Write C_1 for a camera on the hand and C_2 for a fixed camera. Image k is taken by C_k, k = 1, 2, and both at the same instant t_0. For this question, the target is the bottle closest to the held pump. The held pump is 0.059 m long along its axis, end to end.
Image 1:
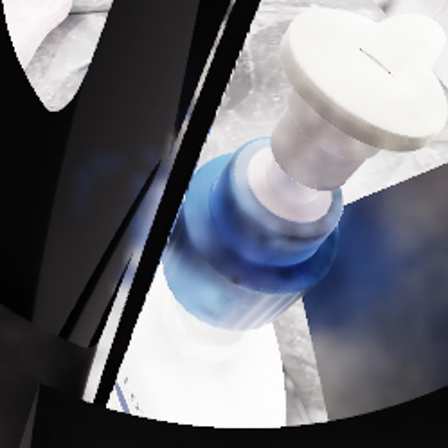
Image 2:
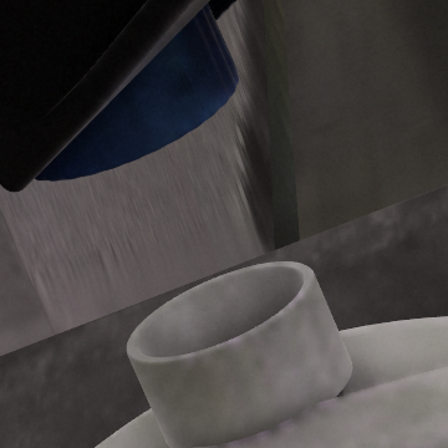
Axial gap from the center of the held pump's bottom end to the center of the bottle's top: 29.7 mm
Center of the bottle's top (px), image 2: [219, 310]
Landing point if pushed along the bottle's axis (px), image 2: [219, 329]
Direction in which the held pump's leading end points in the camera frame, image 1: [-0.28, 0.52, 0.81]
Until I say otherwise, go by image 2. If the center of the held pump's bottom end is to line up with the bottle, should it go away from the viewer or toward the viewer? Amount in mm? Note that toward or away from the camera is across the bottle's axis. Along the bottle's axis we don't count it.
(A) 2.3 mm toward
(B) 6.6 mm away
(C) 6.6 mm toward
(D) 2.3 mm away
B
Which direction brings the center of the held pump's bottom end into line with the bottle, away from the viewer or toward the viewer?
Away
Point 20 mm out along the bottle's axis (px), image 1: [242, 275]
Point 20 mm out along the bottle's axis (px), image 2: [160, 175]
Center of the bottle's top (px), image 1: [218, 305]
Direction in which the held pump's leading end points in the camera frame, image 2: [0.39, 0.85, 0.36]
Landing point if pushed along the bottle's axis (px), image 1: [196, 312]
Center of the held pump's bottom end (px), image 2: [131, 125]
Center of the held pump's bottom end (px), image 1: [230, 265]
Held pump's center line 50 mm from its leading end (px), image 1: [345, 103]
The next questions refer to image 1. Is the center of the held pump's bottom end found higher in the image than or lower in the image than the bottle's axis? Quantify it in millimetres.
Lower, 2.7 mm
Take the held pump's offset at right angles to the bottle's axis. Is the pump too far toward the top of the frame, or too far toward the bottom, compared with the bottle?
Too far toward the bottom
